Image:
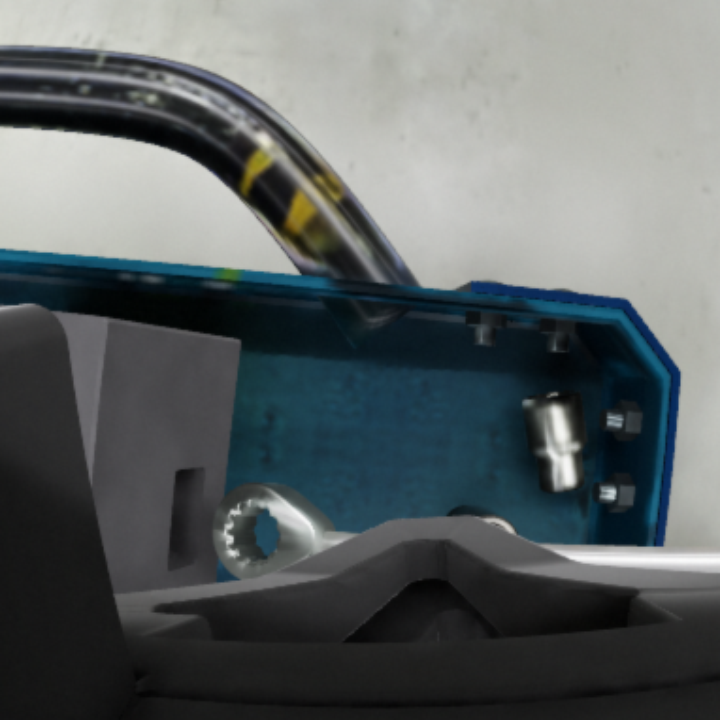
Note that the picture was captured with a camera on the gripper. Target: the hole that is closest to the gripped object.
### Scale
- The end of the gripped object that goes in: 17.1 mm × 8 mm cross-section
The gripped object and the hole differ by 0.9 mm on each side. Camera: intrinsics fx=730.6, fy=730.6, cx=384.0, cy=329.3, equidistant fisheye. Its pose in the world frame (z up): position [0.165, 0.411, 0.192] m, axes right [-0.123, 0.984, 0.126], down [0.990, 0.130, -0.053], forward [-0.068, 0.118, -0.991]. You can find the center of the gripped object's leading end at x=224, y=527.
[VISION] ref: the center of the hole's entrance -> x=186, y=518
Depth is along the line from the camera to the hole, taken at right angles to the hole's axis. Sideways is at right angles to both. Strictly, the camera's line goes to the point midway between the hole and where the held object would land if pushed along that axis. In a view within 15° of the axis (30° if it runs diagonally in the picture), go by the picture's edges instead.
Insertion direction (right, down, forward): [-0.93, -0.09, 0.34]
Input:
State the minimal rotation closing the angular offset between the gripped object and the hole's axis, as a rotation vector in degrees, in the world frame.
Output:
[-4, 3, -7]
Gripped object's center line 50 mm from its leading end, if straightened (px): x=506, y=587
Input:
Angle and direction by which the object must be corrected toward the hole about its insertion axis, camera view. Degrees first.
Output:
7° counterclockwise
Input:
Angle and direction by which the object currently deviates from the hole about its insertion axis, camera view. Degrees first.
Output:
7° clockwise
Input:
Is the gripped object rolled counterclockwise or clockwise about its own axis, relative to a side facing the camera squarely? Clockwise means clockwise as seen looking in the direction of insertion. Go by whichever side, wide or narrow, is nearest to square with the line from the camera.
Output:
Counterclockwise
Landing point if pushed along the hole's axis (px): x=185, y=517
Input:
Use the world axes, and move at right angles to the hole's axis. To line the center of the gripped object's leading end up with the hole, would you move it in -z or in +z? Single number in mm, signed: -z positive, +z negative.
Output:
0
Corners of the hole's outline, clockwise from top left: x=175, y=470, x=205, y=466, x=197, y=562, x=167, y=572
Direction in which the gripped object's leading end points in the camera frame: [-0.92, 0.04, 0.40]
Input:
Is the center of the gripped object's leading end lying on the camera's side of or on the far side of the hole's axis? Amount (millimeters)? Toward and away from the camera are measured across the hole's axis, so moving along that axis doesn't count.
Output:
0 mm
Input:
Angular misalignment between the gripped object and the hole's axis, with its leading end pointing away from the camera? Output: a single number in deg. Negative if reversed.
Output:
6
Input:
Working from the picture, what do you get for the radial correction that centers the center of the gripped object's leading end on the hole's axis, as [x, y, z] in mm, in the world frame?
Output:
[0.2, 0.2, -0.3]
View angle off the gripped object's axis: 54°
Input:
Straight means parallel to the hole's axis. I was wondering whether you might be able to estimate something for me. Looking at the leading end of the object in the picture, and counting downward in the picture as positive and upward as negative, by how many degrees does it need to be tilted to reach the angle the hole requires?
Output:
-6°
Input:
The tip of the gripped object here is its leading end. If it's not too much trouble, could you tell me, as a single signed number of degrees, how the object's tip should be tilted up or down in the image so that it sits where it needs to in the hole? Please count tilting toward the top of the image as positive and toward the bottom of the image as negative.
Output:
+6°
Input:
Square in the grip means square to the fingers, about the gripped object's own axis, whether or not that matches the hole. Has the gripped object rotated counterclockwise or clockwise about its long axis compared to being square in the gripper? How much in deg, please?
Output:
Clockwise, 20°
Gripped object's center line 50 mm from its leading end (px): x=504, y=551
